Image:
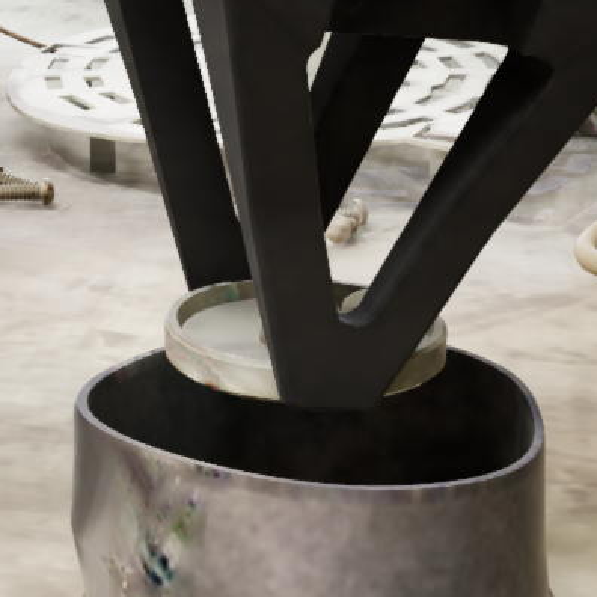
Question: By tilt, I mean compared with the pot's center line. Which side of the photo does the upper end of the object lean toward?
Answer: The left.
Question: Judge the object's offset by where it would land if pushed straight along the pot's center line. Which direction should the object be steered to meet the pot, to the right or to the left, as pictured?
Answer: It should be steered to the right.
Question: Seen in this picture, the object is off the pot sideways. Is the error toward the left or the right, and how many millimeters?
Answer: Toward the left, 3 mm
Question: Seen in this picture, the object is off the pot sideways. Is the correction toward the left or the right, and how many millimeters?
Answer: Toward the right, 3 mm
